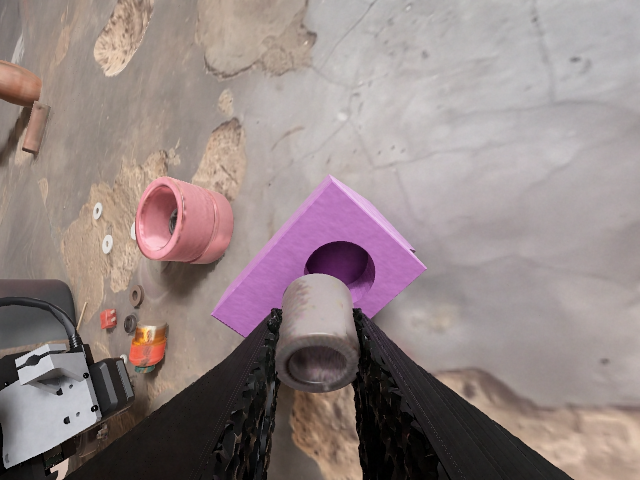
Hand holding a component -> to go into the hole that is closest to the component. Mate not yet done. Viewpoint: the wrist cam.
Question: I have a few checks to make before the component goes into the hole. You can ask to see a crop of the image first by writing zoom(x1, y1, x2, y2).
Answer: zoom(190, 190, 400, 400)
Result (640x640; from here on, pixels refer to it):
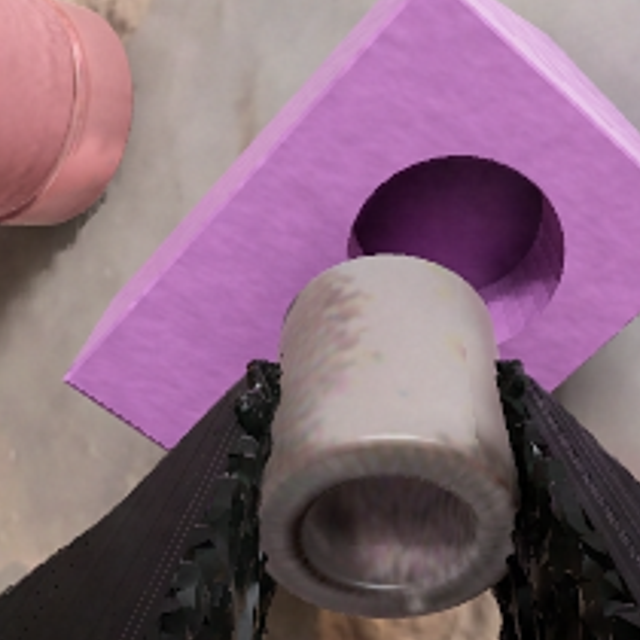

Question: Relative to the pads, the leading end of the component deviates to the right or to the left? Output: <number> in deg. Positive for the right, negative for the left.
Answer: 0

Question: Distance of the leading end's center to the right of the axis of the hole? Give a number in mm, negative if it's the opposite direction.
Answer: -10

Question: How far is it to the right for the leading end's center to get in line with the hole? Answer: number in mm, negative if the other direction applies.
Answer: 10

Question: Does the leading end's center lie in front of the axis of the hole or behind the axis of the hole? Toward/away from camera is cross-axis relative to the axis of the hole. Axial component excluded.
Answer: Behind

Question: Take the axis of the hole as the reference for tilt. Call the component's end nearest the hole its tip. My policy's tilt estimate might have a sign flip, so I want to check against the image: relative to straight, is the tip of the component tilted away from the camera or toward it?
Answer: The tip is tilted toward the camera.

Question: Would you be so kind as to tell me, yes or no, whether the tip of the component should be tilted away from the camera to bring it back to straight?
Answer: Yes
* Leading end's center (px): (387, 338)
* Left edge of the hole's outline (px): (347, 269)
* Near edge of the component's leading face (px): (375, 251)
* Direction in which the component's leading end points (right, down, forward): [-0.01, -0.48, 0.88]
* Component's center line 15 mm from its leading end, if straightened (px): (388, 410)
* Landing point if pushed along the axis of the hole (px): (386, 284)
